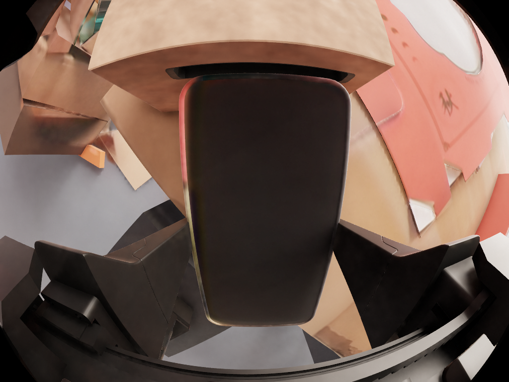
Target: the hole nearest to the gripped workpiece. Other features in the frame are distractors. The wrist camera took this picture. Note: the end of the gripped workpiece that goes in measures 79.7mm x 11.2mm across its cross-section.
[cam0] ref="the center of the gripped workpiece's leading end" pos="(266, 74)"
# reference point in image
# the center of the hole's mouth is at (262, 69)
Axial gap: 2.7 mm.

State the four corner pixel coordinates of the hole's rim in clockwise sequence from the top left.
(171, 68), (350, 73), (339, 82), (179, 78)
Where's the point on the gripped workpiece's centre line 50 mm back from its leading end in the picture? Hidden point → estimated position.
(265, 180)
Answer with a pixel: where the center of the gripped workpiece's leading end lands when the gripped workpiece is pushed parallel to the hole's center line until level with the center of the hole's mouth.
(266, 69)
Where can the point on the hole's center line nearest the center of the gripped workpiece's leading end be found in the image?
(262, 74)
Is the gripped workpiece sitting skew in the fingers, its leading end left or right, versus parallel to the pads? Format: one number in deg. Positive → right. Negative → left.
-1
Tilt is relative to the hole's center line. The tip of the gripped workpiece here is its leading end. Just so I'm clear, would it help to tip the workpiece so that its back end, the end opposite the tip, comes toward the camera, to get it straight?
Yes
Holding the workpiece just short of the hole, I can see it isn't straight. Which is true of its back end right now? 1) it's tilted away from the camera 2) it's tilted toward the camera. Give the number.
1
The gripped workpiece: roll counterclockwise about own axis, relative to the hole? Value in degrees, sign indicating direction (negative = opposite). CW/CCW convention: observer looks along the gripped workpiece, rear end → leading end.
2
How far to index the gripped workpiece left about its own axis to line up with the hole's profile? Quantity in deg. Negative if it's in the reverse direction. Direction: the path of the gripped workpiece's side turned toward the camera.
-2
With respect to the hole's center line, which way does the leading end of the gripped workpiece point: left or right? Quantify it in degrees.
right, 1°
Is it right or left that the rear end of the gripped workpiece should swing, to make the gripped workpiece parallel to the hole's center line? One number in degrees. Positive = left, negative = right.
-1
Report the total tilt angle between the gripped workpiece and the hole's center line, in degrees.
11°
